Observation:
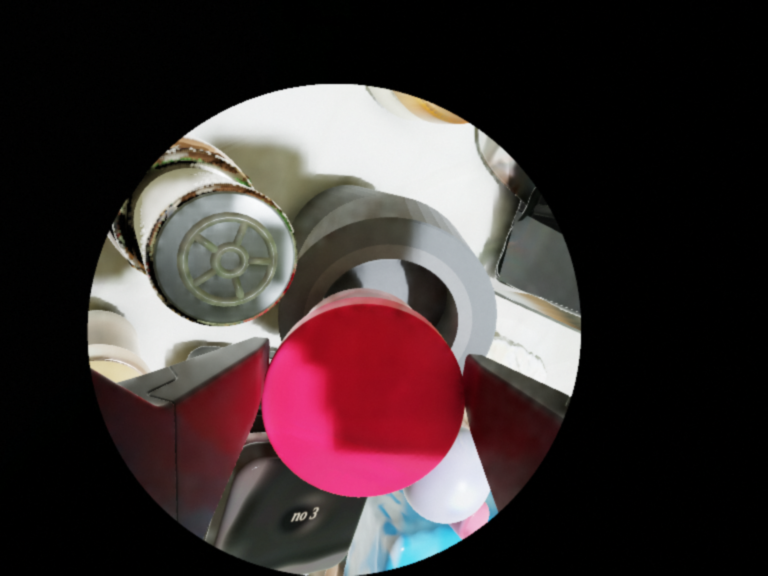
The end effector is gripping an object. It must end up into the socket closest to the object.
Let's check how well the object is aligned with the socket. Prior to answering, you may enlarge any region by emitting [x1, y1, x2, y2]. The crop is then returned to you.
[220, 190, 520, 490]
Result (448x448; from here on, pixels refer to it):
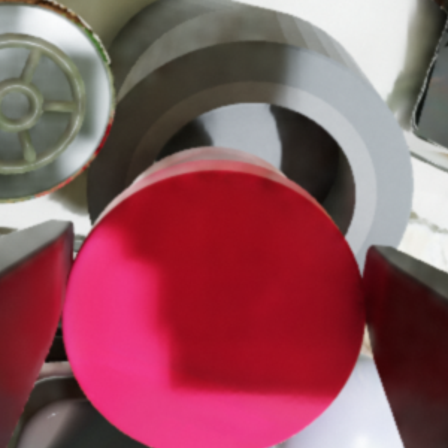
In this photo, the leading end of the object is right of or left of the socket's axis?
left
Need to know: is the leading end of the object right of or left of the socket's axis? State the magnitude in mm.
left, 9.9 mm
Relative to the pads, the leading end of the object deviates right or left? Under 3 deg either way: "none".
none
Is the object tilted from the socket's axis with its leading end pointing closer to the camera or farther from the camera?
farther
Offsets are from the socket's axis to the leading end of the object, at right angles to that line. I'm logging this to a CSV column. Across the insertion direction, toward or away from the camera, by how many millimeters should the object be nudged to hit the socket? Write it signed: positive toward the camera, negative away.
6.3
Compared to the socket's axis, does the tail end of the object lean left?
no
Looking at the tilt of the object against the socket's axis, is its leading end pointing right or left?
left
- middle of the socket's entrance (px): (251, 202)
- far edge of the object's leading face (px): (216, 339)
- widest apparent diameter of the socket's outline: 210 px
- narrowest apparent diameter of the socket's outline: 187 px
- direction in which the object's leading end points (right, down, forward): [-0.06, -0.16, 0.98]
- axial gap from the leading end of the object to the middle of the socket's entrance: 9.7 mm
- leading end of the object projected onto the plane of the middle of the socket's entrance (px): (213, 225)
